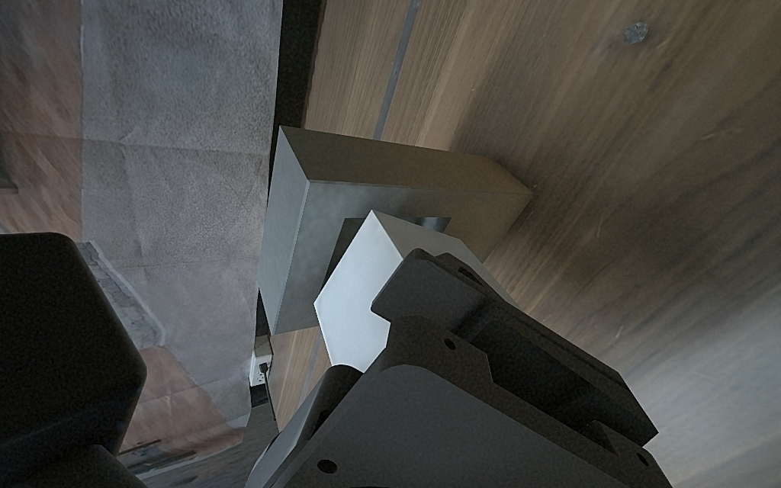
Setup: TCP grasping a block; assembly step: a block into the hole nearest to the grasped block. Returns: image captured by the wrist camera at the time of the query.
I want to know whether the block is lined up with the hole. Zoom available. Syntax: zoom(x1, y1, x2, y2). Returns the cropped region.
zoom(240, 110, 510, 380)
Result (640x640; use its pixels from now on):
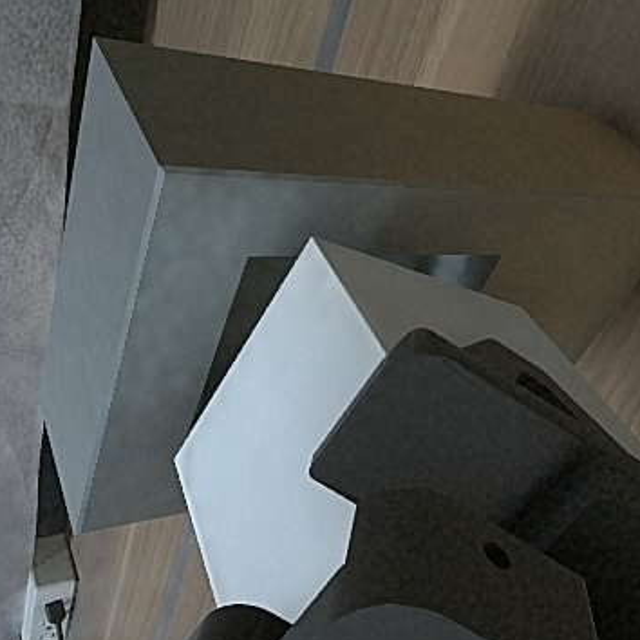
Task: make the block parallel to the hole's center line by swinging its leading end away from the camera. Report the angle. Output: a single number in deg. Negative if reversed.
-7
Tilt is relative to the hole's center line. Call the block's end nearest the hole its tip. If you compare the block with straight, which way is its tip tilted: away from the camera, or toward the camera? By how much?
Away from the camera, 7 degrees
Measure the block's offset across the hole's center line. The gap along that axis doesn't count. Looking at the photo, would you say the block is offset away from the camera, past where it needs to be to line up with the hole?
No
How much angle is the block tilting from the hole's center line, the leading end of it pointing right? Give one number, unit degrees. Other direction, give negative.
1
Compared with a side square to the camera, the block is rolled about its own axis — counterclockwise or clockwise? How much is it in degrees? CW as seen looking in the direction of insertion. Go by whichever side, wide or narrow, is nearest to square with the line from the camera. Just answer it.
Counterclockwise, 36 degrees
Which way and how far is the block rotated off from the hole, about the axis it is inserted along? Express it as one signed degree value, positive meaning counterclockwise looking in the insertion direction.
-14°
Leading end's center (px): [354, 379]
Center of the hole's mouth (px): [338, 362]
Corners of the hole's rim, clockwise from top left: [248, 256], [502, 254], [398, 431], [176, 468]
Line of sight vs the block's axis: 51 degrees
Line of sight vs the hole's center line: 56 degrees
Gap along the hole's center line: 10.6 mm
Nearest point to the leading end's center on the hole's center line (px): [357, 392]
